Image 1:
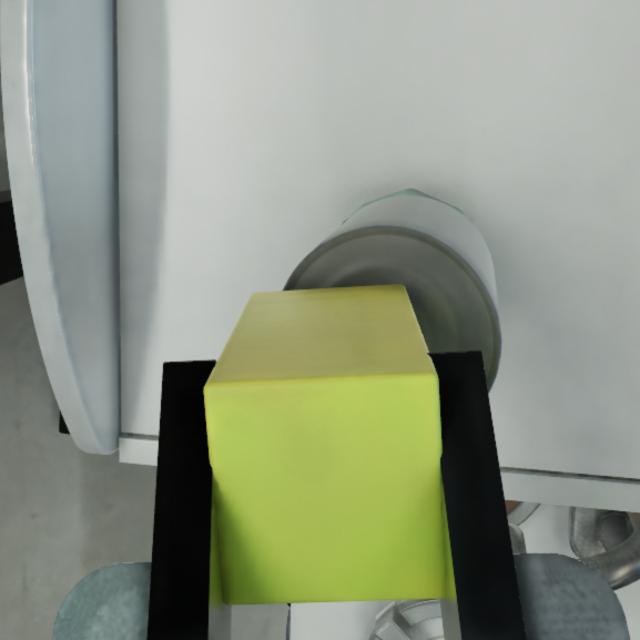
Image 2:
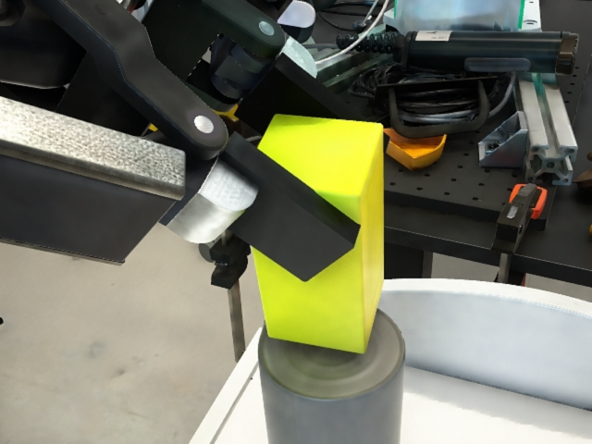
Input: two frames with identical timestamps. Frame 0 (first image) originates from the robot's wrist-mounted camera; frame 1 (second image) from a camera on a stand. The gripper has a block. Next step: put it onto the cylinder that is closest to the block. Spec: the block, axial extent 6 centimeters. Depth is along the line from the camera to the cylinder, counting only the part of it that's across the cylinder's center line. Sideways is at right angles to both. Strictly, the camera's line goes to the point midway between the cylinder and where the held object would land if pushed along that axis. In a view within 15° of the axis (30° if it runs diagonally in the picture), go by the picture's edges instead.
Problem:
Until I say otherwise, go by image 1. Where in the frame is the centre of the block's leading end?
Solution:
(331, 363)
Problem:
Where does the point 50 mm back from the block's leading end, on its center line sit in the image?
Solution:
(328, 462)
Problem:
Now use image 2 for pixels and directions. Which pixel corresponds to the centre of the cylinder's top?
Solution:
(329, 343)
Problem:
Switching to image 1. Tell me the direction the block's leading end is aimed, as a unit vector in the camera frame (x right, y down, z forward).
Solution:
[0.07, -0.13, 0.99]
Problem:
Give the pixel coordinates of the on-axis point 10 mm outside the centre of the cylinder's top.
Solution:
(377, 356)
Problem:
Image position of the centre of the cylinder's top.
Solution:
(382, 342)
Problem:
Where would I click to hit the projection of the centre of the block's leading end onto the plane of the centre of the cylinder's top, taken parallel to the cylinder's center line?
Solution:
(335, 357)
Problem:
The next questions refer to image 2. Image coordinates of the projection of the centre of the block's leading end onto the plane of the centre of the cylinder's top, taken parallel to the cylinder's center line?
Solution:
(328, 320)
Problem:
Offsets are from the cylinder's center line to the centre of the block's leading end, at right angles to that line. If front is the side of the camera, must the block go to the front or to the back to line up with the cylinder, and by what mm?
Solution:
To the front, 9.7 mm.
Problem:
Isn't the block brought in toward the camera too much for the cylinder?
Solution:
No
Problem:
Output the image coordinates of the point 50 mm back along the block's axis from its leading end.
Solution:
(316, 182)
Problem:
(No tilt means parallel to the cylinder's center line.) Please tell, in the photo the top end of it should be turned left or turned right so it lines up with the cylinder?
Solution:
right
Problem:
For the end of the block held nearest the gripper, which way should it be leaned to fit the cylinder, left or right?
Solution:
right
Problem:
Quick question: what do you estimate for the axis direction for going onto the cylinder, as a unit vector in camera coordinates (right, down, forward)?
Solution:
[0.05, 0.82, 0.57]
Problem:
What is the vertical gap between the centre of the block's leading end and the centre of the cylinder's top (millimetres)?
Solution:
4.7 mm
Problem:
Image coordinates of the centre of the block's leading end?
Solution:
(327, 309)
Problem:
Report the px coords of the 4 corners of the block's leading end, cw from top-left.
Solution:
(294, 268), (384, 281), (365, 355), (267, 338)
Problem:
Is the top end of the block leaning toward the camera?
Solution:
Yes
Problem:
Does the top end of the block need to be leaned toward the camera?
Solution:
No
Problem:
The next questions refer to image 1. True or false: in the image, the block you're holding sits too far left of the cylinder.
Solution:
True
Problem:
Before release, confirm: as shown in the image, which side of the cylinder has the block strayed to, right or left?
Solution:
Left
